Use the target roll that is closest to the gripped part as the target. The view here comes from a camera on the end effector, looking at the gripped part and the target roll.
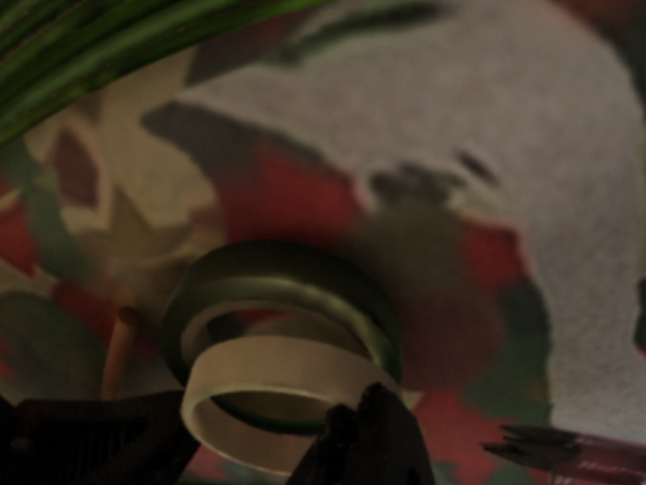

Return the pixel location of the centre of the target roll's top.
(276, 373)
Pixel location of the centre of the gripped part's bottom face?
(295, 399)
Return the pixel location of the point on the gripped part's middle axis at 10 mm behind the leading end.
(290, 439)
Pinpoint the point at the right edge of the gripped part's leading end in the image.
(398, 416)
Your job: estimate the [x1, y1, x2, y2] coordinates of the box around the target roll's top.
[157, 276, 403, 436]
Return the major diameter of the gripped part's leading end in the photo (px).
214 px
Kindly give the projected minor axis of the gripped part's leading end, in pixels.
101 px
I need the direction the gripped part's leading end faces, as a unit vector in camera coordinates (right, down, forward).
[0.00, -0.72, 0.70]
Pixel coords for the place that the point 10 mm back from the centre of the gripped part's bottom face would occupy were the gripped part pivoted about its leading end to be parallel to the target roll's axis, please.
(289, 436)
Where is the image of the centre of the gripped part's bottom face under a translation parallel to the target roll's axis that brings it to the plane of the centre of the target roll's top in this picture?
(301, 369)
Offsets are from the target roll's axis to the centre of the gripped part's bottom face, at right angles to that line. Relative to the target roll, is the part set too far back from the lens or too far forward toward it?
Too far forward toward the lens, 3.6 mm.
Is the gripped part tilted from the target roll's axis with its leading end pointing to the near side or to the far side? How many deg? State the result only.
Near side, 6°
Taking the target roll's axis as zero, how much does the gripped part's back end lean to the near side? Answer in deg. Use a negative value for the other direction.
-6
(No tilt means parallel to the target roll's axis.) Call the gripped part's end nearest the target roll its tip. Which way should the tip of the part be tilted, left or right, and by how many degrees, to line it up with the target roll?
Right, 2 degrees
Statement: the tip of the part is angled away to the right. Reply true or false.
false
